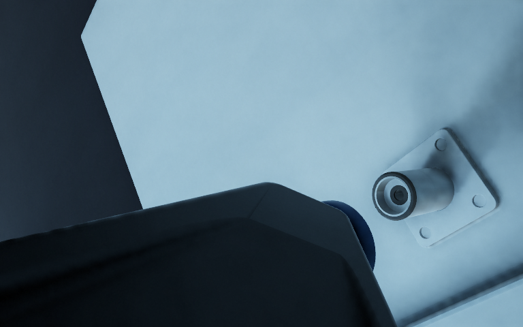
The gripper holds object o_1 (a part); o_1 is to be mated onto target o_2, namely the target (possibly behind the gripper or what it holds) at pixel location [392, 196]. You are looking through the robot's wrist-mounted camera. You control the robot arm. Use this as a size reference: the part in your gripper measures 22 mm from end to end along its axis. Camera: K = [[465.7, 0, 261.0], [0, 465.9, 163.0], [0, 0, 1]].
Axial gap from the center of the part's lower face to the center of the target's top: 16.4 mm
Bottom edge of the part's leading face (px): (347, 294)
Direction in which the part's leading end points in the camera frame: [0.71, -0.03, 0.70]
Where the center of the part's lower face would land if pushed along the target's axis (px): (394, 230)
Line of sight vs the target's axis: 31°
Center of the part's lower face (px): (336, 246)
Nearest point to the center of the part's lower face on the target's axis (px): (333, 206)
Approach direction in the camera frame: [0.72, -0.04, 0.69]
